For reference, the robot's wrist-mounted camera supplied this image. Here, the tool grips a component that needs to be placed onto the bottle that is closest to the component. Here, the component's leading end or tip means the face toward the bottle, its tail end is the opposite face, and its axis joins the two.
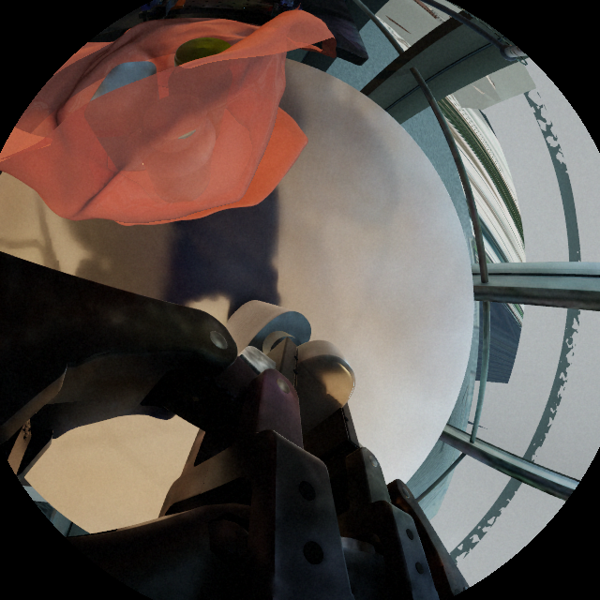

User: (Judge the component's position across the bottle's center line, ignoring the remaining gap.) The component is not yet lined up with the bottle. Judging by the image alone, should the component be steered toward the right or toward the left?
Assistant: Toward the left
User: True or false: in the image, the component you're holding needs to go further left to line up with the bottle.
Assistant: True
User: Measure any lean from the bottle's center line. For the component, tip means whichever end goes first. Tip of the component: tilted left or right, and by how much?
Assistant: Right by 22°
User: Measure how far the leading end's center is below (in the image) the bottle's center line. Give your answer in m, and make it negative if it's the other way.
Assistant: +0.0091
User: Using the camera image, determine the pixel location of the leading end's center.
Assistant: (300, 380)
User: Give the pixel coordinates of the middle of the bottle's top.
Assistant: (286, 353)
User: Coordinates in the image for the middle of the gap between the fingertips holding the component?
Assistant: (300, 382)
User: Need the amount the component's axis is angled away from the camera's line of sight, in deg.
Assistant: 25°
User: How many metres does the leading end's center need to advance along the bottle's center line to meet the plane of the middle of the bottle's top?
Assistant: 0.0138 m
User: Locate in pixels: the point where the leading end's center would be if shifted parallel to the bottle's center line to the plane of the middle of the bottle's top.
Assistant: (289, 370)
